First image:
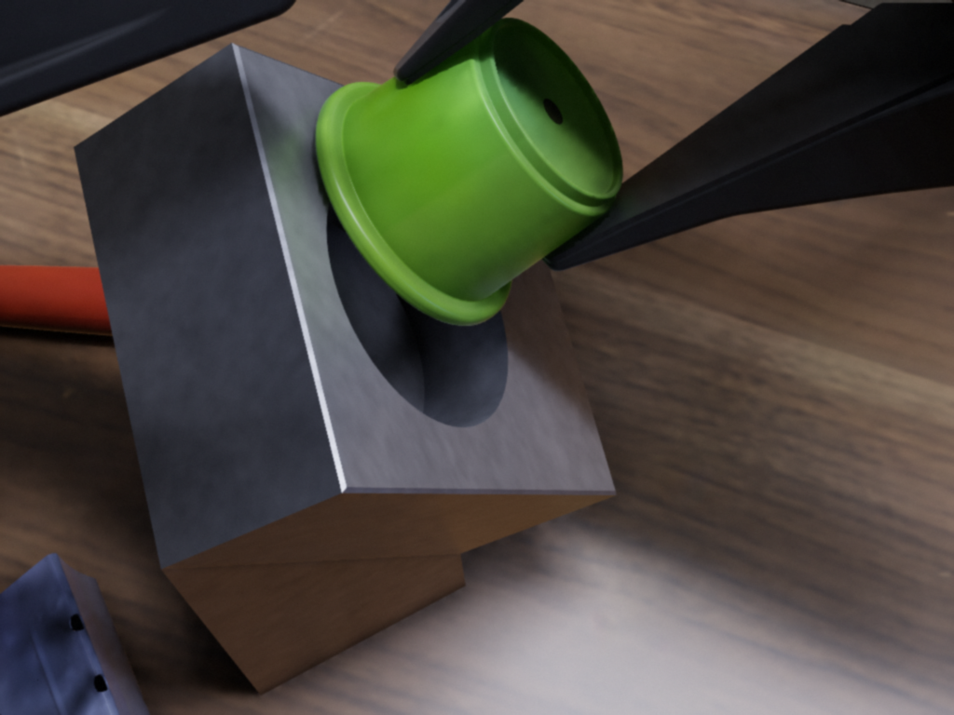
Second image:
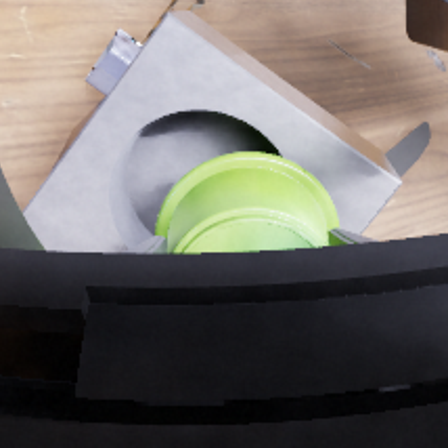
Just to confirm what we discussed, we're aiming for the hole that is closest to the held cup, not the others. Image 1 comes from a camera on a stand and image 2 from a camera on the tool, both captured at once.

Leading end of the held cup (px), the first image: (413,206)
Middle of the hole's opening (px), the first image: (423,293)
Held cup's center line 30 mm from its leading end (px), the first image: (536,122)
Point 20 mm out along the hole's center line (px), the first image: (510,250)
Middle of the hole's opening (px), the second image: (200,201)
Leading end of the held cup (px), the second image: (247,238)
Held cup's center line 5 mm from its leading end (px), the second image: (248,244)
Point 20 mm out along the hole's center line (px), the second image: (190,224)
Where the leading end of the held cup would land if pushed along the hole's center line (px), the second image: (248,234)
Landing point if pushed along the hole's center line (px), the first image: (401,212)
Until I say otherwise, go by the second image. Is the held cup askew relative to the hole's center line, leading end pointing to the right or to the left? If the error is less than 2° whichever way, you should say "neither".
Left
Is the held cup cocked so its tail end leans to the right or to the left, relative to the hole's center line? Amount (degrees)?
Right, 5°
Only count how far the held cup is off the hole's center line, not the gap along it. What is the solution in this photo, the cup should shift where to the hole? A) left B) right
A
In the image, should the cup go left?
Yes
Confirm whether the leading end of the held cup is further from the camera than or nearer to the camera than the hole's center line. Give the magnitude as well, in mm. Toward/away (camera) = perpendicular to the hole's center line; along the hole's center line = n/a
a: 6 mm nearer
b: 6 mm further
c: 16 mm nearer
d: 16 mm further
b
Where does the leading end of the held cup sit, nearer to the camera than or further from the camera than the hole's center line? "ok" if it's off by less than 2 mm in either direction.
Further
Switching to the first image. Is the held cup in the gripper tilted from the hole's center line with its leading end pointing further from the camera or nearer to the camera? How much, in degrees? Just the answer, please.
Further, 1°
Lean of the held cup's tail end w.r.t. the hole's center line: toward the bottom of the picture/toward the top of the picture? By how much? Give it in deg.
Up, 5°
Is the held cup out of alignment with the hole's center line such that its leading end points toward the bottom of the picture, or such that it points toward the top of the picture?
Down
